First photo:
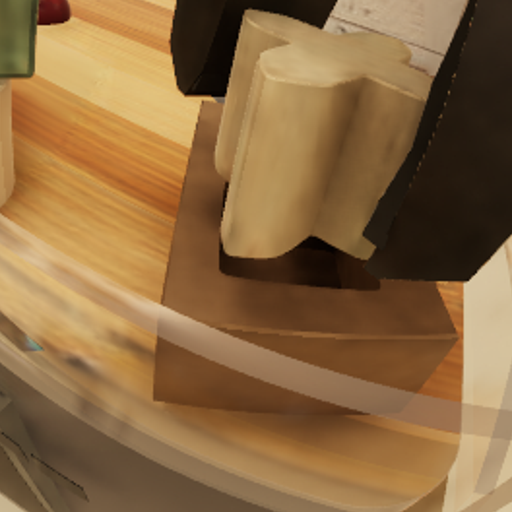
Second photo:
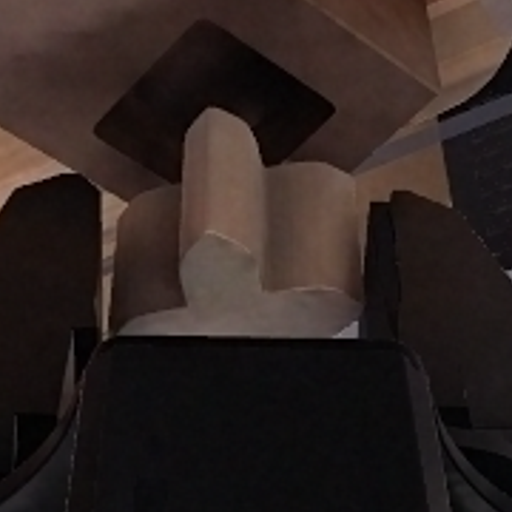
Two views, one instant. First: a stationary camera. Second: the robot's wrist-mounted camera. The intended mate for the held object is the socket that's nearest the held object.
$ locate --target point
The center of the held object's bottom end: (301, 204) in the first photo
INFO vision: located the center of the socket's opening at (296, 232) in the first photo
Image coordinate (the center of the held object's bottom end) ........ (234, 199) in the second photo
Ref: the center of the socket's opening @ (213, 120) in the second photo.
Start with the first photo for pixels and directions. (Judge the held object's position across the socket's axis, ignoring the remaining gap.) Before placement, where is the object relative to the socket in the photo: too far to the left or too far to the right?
It's too far to the left.

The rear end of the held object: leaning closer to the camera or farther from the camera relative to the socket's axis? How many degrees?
0°

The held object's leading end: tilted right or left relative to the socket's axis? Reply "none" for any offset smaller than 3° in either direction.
none

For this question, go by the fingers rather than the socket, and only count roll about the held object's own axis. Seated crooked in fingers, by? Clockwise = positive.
+31°

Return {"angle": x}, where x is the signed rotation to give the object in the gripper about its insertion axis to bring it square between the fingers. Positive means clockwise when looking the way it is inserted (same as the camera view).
{"angle": -31}

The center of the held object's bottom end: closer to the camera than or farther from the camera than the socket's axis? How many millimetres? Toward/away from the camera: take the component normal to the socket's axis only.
6.4 mm closer

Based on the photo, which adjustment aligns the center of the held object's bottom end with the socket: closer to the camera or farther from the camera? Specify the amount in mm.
6.4 mm farther

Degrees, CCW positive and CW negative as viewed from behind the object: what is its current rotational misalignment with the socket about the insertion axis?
7°

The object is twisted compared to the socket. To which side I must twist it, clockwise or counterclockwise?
Clockwise

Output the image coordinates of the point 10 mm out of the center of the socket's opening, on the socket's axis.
(312, 186)

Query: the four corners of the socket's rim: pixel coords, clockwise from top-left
(224, 178), (354, 199), (383, 291), (217, 274)

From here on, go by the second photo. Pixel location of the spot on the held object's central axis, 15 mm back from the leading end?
(234, 276)

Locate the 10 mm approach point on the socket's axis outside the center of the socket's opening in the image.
(212, 165)

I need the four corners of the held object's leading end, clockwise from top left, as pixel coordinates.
(209, 101), (358, 177), (257, 288), (113, 221)

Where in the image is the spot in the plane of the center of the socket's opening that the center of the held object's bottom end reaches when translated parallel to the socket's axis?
(234, 151)

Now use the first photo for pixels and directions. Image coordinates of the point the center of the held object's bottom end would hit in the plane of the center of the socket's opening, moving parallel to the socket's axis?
(284, 254)
